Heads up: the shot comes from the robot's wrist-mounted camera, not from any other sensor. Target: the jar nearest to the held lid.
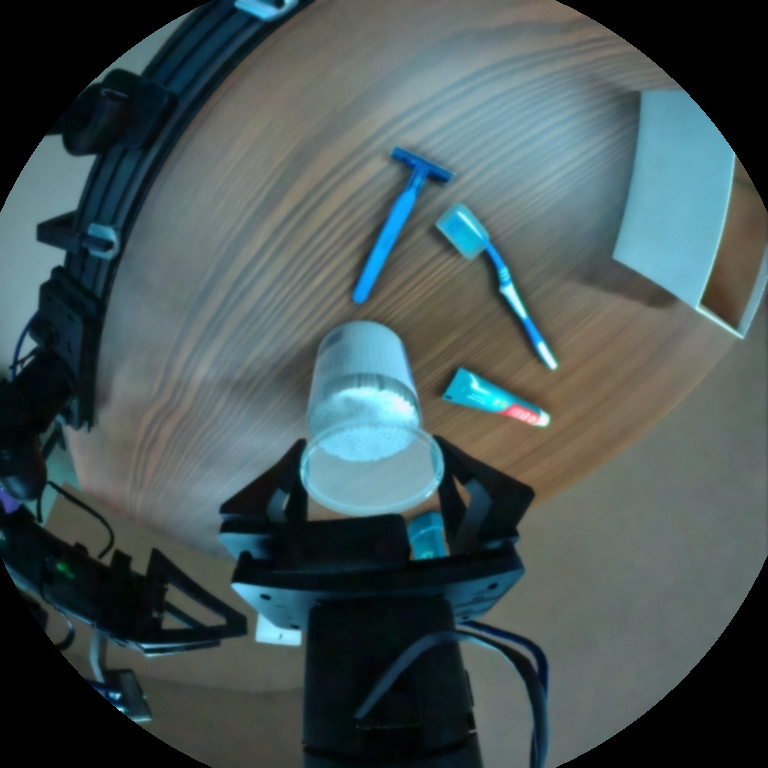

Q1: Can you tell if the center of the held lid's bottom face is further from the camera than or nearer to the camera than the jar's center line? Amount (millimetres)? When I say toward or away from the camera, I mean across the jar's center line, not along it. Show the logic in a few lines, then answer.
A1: Leading end at [372, 471], jar at [364, 430]
Gap along the axis ≈ 32.1 mm
Pushed straight on, it lands at [369, 430]
Its miss has a component of 0.2 px further from the camera
Scale that way ≈ 1.04 px/mm
Offset = 0.2 / 1.04 = 0.2 mm
So: 0.2 mm further
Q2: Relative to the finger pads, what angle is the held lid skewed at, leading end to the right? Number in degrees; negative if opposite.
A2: 0
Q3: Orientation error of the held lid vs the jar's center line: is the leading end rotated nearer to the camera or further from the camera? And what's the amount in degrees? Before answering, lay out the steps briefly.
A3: If it were straight, the held lid would be seen about 56° from end-on
It's seen about 50° from end-on
Its rear end leans 56 - 50 = 6° nearer to the camera, so its leading end points further from the camera
So: 6° further
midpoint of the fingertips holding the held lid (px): [370, 448]
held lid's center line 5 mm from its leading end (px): [372, 478]
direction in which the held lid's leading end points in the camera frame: [-0.07, -0.54, 0.84]
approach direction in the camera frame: [-0.08, -0.63, 0.77]
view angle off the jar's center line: 48°
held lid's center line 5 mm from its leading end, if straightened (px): [372, 479]
